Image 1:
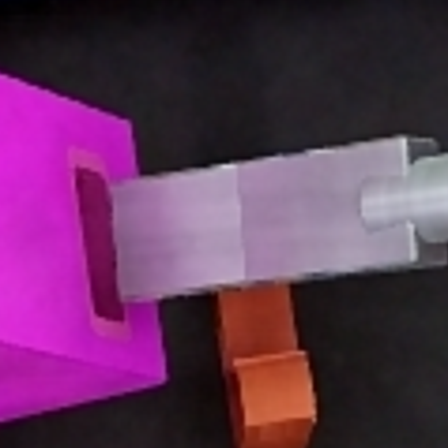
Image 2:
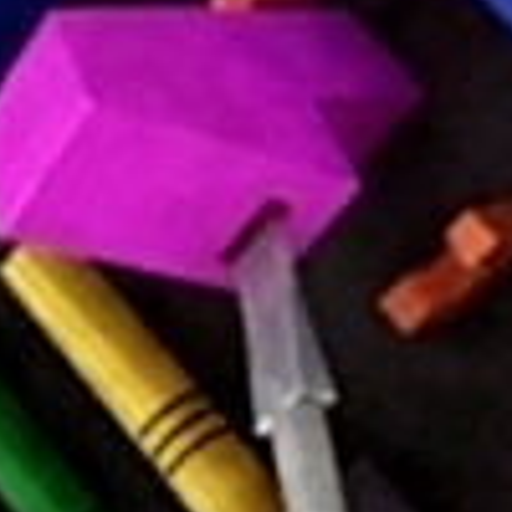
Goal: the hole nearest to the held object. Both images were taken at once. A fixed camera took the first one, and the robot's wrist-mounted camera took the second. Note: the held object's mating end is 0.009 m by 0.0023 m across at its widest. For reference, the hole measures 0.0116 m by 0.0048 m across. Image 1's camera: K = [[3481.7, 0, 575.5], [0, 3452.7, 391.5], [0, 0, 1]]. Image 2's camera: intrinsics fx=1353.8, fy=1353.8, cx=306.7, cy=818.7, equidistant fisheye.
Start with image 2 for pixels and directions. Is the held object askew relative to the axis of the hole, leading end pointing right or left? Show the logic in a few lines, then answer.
Leading end at (257, 243)
30 mm back along its center line: (302, 447)
If it were straight, that would be at (346, 433)
The difference has a component of 45.8 px left
At about 9.19 px/mm, that's 45.8 / 9.19 = 5.0 mm
Its tail end leans asin(5.0 / 30) = 10° that way, so its leading end points right
Answer: right
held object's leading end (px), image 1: (117, 242)
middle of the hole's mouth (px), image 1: (99, 244)
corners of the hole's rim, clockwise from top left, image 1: (72, 163), (104, 174), (125, 324), (94, 316)
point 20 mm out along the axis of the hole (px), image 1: (344, 183)
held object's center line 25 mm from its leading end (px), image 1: (415, 202)
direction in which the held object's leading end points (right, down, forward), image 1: [-0.89, 0.09, 0.44]
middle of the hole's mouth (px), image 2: (256, 233)
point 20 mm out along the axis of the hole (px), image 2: (313, 353)
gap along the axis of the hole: 1.6 mm
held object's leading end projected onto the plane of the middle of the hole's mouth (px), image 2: (253, 234)
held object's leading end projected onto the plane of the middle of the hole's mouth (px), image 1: (97, 247)
